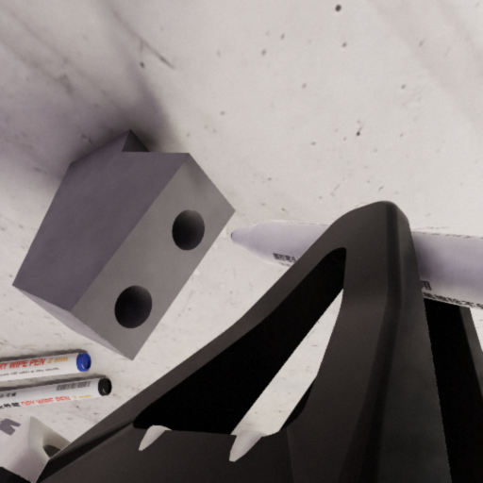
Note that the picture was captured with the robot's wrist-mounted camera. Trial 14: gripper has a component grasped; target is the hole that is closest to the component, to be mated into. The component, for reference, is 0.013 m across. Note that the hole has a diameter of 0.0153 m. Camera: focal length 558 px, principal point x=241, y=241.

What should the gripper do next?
Tilt the component's rear end 16° away from the camera, pivoting on its leading end. Move the component 2.5 mm away from the camera. Then slide it straight in.
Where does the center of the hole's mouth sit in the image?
x=188, y=230
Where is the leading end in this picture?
x=232, y=235
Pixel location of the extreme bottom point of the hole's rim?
x=185, y=250
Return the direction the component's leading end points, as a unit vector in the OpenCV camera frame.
[-0.46, -0.08, 0.88]
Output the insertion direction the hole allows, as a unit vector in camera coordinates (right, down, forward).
[-0.68, -0.13, 0.72]
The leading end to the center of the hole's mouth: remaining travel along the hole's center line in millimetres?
26.7 mm
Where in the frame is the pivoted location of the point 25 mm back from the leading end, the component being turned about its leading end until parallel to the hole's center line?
x=288, y=245
